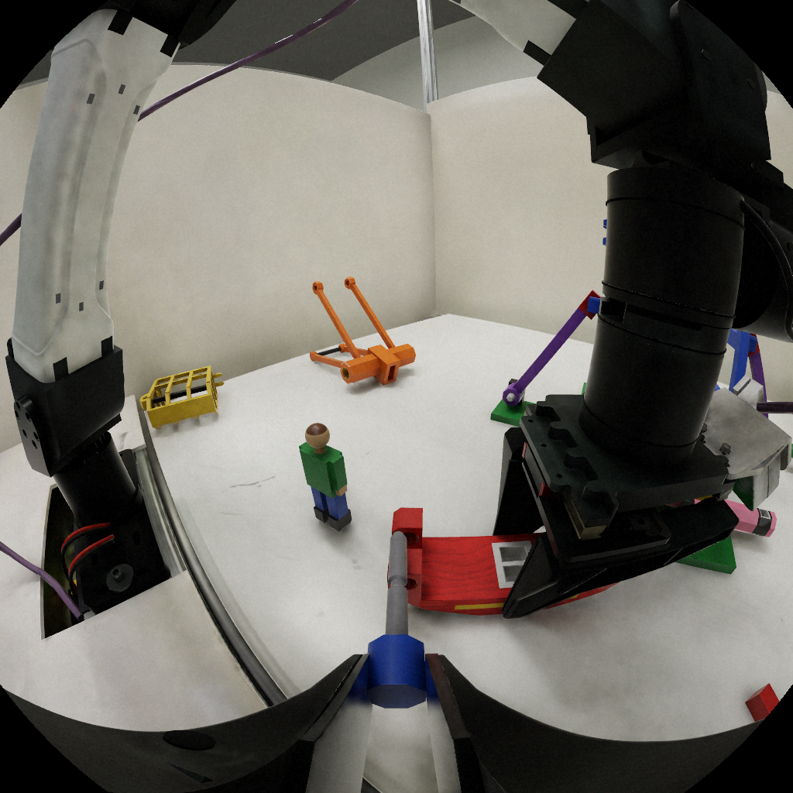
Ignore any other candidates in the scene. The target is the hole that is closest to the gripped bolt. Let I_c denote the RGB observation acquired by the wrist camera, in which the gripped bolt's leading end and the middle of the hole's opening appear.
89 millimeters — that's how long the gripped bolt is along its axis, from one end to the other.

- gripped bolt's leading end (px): (398, 534)
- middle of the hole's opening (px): (408, 538)
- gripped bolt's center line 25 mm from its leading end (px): (397, 567)
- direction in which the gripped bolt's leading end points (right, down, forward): [0.01, -0.22, 0.98]
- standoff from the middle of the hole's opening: 5.8 mm
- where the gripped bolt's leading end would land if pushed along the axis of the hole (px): (399, 526)

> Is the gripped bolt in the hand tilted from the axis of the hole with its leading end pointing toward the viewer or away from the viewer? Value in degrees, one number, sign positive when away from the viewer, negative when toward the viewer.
+14.6

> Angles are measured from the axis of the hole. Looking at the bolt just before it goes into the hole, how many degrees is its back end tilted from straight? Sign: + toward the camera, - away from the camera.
+14.6°

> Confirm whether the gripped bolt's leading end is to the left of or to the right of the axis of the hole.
left

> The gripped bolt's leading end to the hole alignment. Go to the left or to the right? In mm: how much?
right, 5.4 mm

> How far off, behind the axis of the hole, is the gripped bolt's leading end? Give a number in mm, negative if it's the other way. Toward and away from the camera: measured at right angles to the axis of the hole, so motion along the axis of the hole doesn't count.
-9.6

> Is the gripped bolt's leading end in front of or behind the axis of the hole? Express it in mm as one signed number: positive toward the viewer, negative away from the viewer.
+9.6

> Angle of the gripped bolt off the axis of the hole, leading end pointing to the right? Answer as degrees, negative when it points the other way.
-2.2
